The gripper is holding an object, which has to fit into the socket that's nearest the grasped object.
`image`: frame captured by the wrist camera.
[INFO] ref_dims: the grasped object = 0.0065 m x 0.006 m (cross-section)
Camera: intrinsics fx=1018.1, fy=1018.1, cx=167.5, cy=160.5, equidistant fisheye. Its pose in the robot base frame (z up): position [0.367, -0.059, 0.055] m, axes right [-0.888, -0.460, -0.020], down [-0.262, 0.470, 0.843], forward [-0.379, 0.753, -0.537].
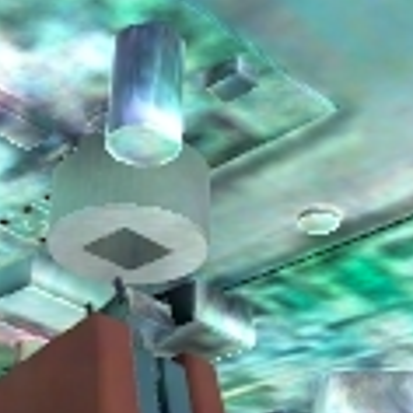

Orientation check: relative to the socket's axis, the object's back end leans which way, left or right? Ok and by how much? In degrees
right, 12°

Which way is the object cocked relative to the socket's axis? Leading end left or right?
left

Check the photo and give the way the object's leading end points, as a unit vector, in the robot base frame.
[0.08, 0.34, -0.94]

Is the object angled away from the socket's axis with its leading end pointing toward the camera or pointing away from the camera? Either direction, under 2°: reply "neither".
away

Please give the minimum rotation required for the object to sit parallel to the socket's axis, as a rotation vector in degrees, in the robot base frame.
[-20, 4, 0]

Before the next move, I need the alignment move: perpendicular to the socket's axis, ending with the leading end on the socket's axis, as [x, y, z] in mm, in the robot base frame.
[0.0, -0.1, 0.0]
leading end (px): (125, 301)
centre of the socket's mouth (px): (127, 250)
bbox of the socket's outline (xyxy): [79, 226, 176, 271]
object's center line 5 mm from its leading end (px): (134, 339)
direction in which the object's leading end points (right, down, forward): [-0.20, -0.65, 0.73]
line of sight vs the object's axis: 50°
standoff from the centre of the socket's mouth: 5.9 mm
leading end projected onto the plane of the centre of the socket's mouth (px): (127, 250)
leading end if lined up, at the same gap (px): (125, 301)
